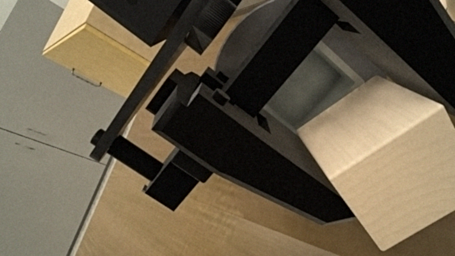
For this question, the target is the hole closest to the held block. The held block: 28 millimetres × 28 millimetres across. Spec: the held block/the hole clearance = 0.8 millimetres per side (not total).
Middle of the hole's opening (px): (298, 87)
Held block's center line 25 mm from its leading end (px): (403, 179)
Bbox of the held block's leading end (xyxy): [294, 73, 415, 190]
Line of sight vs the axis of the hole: 14.5°
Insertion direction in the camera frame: [0.04, -0.31, 0.95]
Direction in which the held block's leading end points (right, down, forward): [-0.07, -0.38, 0.92]
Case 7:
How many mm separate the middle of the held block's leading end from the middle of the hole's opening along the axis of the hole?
Unclear when looking along the axis: about 16 to 30 mm. A side view would settle it.
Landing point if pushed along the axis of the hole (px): (334, 114)
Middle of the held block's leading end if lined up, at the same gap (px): (312, 102)
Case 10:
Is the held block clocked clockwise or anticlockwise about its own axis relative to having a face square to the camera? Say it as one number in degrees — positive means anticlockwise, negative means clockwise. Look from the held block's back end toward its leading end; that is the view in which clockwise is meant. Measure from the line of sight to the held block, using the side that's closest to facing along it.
-12.1
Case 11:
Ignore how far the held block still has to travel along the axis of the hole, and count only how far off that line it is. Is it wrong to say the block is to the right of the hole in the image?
No
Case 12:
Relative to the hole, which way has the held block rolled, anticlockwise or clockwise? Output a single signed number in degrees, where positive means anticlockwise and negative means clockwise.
-13.0
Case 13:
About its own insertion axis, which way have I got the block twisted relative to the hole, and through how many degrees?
Clockwise, through 13.0 degrees.
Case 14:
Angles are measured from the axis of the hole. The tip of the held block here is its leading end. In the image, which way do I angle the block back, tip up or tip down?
Tip down
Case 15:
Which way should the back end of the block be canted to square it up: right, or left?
It should be canted left.
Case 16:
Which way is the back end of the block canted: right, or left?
It's canted right.
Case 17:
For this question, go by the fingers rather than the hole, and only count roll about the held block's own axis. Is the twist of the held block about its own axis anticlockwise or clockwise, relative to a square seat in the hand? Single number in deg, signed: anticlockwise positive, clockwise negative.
-15.2
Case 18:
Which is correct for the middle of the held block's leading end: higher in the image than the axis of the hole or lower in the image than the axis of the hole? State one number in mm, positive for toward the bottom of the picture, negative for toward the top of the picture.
+10.6
